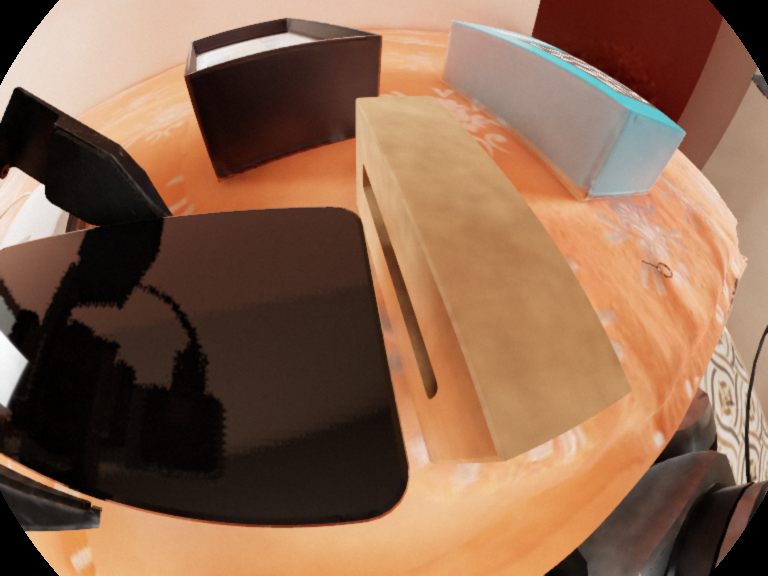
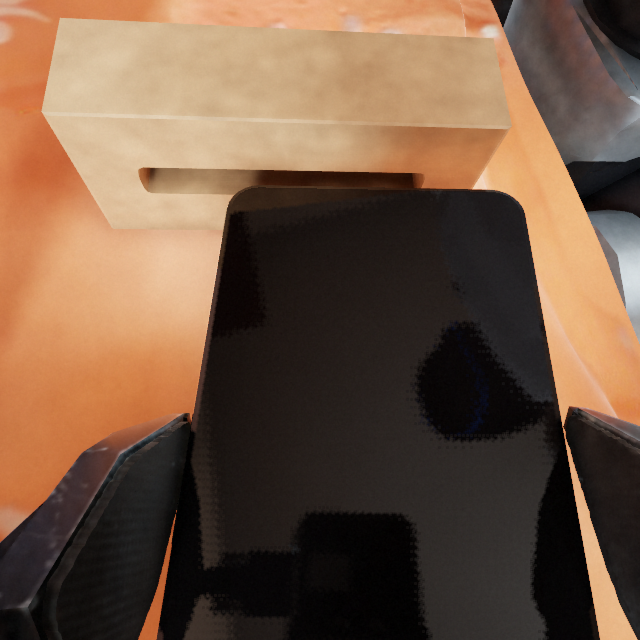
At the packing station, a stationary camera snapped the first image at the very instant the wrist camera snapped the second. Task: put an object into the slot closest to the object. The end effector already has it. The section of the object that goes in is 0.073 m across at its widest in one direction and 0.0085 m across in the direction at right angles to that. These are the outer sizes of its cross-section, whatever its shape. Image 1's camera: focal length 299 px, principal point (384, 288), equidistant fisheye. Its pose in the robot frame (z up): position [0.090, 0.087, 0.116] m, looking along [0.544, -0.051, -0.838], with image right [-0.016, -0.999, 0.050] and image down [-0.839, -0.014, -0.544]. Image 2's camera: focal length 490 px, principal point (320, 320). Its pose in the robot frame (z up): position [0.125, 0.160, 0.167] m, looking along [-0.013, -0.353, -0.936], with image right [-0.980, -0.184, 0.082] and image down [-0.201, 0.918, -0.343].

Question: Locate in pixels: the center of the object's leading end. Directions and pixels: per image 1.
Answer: (380, 325)

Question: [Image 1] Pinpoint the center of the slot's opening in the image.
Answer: (389, 256)

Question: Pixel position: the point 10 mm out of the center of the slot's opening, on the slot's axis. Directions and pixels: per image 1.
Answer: (352, 262)

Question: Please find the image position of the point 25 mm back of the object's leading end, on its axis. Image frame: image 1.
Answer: (256, 331)

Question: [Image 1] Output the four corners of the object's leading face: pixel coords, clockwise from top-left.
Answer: (363, 211), (418, 493), (407, 494), (360, 234)

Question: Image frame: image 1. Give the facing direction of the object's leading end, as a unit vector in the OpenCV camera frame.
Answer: [0.98, -0.04, 0.20]

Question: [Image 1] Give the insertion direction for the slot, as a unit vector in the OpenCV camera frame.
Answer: [0.97, -0.17, 0.17]

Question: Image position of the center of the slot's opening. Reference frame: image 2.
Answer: (285, 183)

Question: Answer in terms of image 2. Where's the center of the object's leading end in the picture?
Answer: (373, 195)

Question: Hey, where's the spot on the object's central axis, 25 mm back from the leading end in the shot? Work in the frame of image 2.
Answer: (373, 279)

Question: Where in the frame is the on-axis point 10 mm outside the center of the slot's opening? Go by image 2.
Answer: (285, 215)

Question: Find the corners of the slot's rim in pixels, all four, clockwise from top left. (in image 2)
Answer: (134, 167), (427, 173), (416, 197), (146, 193)

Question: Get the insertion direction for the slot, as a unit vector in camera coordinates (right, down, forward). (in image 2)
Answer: [-0.04, -0.94, 0.34]

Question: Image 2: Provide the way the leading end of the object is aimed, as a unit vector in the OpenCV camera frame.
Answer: [0.05, -0.90, 0.44]

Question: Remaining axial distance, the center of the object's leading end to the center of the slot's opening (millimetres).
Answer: 8 mm

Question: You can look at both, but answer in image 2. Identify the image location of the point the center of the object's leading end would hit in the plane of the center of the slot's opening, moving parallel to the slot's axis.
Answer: (370, 168)

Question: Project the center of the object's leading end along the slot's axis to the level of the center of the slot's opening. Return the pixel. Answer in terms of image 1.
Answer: (418, 317)

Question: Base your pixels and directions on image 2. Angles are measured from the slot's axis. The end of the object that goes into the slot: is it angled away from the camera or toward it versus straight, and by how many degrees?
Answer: Away from the camera, 6°

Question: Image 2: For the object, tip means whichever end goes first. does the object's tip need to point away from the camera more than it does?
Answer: no

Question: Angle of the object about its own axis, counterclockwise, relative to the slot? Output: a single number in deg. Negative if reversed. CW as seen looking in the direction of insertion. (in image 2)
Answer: 6

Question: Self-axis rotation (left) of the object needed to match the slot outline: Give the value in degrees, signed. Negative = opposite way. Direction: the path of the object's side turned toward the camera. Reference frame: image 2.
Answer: -6

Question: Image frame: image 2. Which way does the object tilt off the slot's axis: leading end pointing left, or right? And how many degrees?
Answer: 4° right

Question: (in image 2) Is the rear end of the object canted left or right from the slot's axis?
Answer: Left

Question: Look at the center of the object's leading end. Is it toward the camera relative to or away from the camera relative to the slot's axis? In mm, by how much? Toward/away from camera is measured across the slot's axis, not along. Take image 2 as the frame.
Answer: 4 mm toward

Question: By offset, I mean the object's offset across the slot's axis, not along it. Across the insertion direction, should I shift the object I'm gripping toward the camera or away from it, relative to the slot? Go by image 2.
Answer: I should shift it away from the camera.

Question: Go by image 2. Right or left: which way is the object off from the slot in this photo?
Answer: It's off to the right.

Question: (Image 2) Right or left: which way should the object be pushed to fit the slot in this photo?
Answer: It should be pushed to the left.

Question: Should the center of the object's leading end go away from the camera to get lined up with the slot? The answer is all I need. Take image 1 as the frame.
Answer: Yes

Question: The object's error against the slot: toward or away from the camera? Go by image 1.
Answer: Toward
